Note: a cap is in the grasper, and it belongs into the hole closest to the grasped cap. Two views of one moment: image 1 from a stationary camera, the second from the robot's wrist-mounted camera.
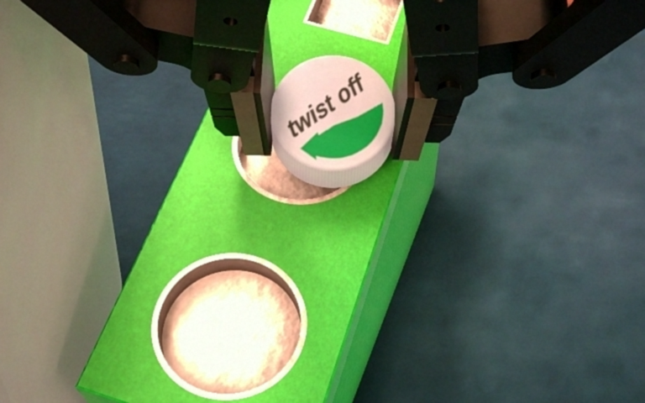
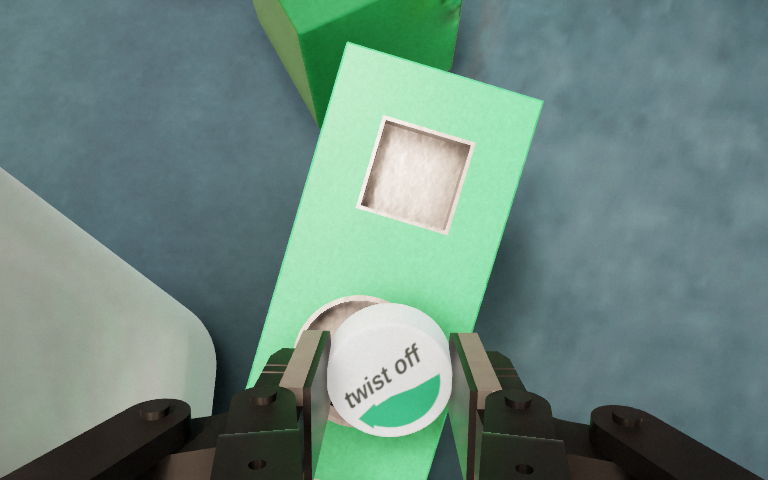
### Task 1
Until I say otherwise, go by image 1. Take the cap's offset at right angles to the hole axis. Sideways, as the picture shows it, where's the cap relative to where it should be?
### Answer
Too far right
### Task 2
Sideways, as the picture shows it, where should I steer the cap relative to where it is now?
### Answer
Further left
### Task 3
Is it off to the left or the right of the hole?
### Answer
right
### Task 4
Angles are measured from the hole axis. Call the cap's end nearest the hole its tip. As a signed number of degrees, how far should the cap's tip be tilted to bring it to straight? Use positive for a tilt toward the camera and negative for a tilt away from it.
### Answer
+12°
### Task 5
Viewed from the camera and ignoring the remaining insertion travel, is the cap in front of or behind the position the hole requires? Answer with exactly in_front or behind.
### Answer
behind
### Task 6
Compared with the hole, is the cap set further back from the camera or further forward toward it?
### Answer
Further back
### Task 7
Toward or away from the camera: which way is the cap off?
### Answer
Away from the camera
